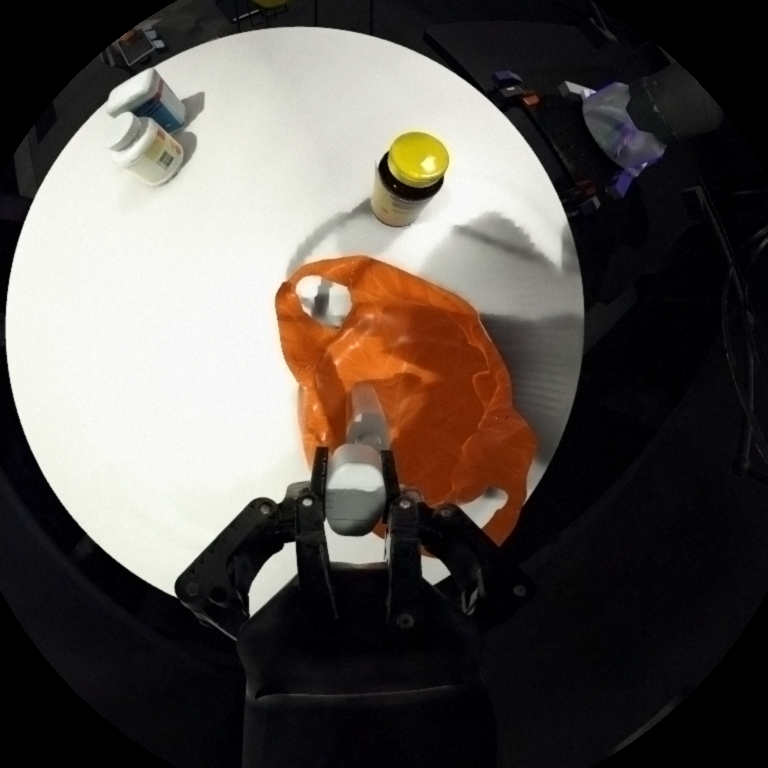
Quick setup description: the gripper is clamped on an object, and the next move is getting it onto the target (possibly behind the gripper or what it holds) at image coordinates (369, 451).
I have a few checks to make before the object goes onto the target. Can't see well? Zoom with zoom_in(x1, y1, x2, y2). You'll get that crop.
zoom_in(300, 400, 440, 540)
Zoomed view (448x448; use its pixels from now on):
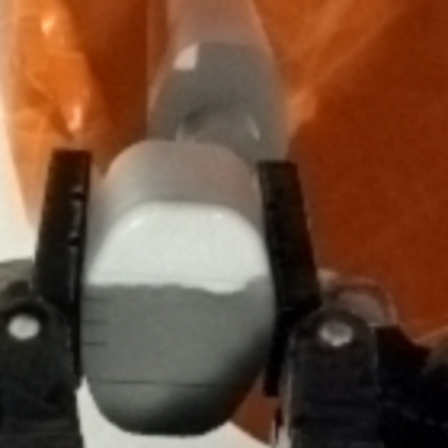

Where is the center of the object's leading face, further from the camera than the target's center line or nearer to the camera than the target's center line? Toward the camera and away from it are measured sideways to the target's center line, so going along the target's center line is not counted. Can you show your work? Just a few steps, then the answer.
Leading end at (171, 258), target at (221, 163)
Gap along the axis ≈ 39.5 mm
Pushed straight on, it lands at (165, 158)
Its miss has a component of 10.8 px nearer to the camera
Scale that way ≈ 4.33 px/mm
Offset = 10.8 / 4.33 = 2.5 mm
=> Nearer

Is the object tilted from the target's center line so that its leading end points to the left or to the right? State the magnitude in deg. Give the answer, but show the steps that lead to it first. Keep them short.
Leading end at (171, 258)
20 mm back along its center line: (175, 330)
If it were straight, that would be at (175, 326)
The difference has a component of 0.8 px to the left
At about 6.64 px/mm, that's 0.8 / 6.64 = 0.1 mm
Its rear end leans asin(0.1 / 20) = 0° that way
=> 0 degrees
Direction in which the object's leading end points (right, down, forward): [-0.12, -0.26, 0.96]
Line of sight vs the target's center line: 26 degrees
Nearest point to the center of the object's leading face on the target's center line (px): (239, 263)
